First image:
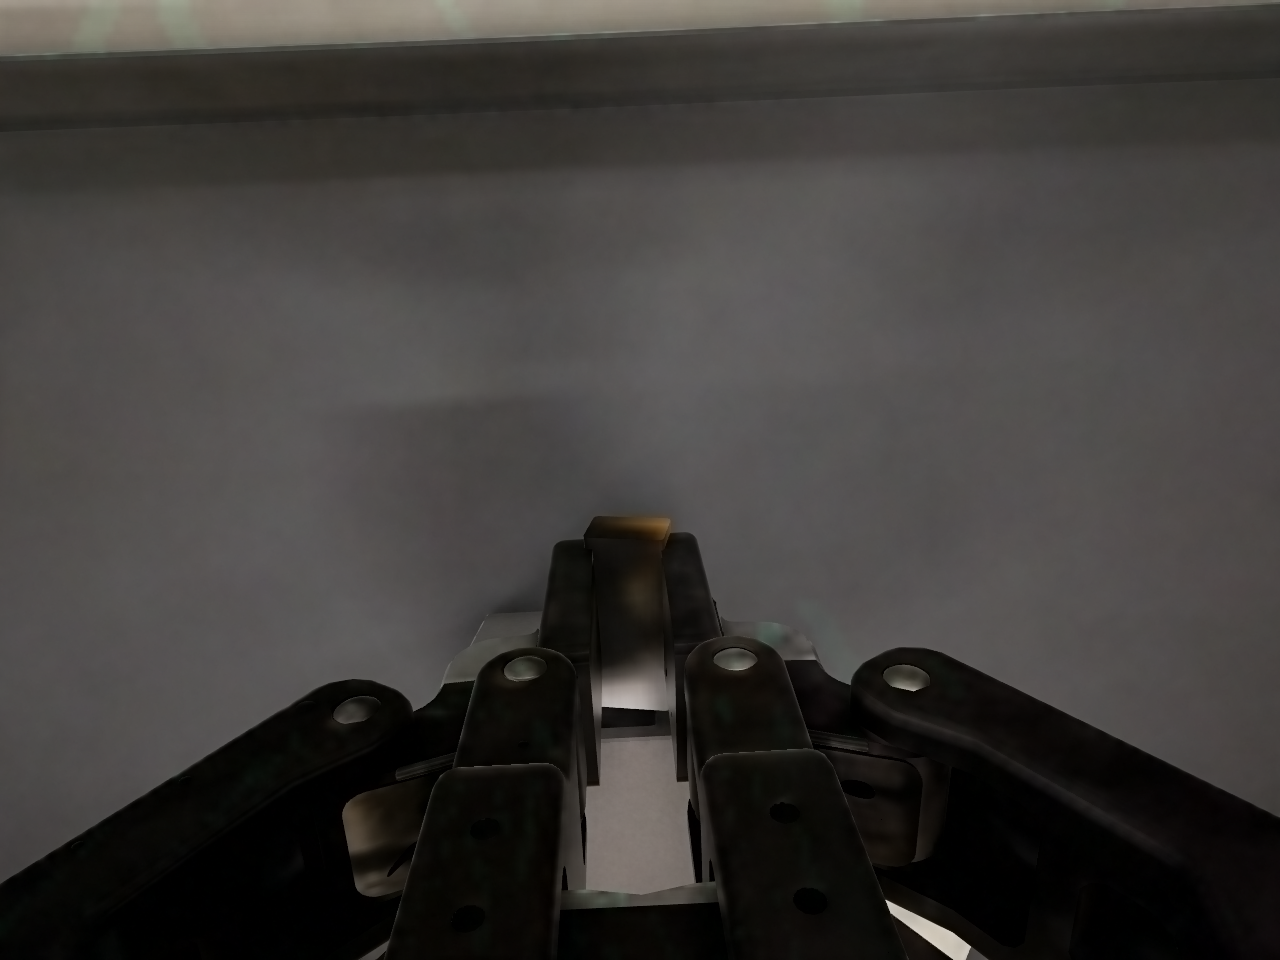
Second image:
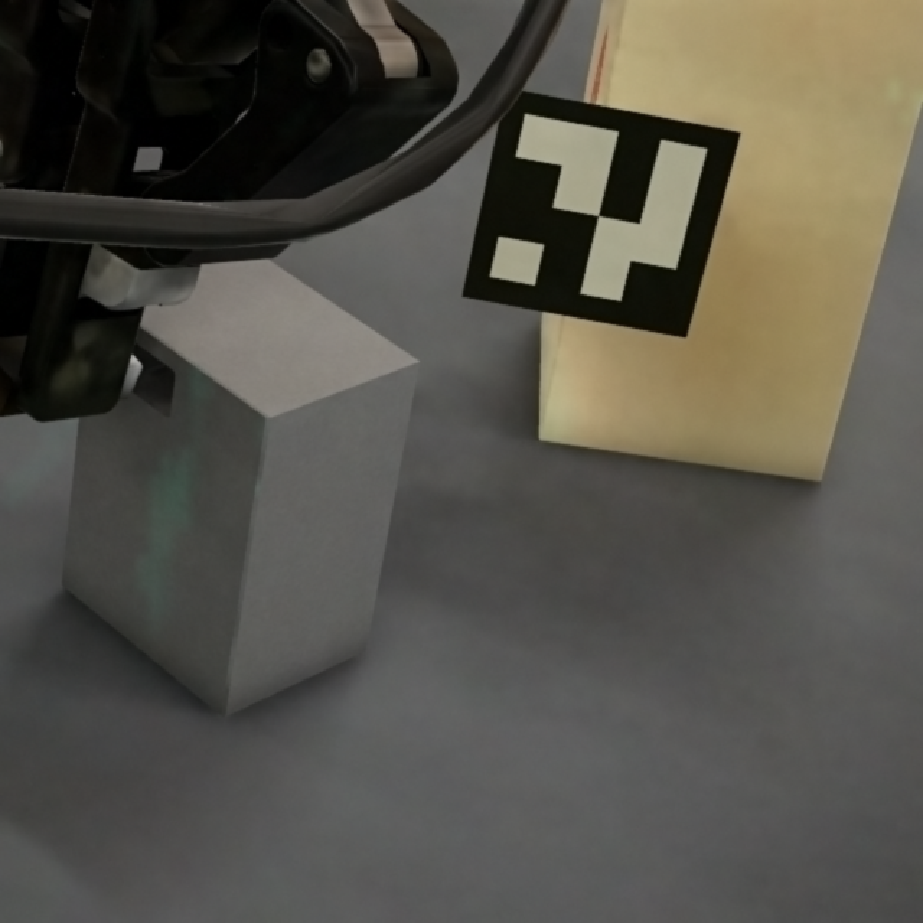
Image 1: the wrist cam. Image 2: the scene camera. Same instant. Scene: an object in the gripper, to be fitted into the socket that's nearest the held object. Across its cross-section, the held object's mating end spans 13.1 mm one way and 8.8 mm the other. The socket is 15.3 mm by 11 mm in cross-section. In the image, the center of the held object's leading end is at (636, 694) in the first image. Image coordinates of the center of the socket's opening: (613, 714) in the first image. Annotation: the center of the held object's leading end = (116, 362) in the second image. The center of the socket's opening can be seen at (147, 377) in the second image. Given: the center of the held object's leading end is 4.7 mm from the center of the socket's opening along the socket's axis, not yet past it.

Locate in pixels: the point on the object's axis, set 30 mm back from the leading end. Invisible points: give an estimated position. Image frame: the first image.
(629, 537)
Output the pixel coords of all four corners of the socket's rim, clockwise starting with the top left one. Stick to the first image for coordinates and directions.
(573, 703), (655, 699), (657, 725), (569, 729)
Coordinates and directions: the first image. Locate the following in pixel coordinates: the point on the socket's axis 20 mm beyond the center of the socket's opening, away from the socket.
(607, 606)
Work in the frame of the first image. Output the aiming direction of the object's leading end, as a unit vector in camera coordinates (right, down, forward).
[0.04, 0.94, 0.35]
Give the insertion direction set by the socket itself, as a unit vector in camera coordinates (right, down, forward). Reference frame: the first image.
[0.05, 0.99, 0.16]
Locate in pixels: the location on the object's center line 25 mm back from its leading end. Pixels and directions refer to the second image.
(15, 375)
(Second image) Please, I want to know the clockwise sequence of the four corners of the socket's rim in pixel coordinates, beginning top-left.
(125, 335), (175, 372), (169, 419), (119, 382)
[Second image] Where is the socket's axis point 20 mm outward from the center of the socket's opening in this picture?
(65, 405)
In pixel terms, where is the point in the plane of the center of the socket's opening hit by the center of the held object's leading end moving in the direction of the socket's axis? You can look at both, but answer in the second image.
(134, 356)
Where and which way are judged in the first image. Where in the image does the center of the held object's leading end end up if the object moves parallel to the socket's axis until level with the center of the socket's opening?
(637, 719)
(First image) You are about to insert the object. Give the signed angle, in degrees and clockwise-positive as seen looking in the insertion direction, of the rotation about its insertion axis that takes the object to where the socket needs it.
-10°
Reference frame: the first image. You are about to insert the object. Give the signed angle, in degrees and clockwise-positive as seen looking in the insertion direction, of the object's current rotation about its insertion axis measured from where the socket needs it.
+10°
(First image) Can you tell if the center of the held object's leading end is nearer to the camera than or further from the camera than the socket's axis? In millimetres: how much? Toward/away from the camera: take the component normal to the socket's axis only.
Nearer, 2.7 mm
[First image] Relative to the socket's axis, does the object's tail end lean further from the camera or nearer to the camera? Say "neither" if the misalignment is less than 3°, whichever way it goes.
Nearer
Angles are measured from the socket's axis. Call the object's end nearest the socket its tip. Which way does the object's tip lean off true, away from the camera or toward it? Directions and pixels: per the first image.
Away
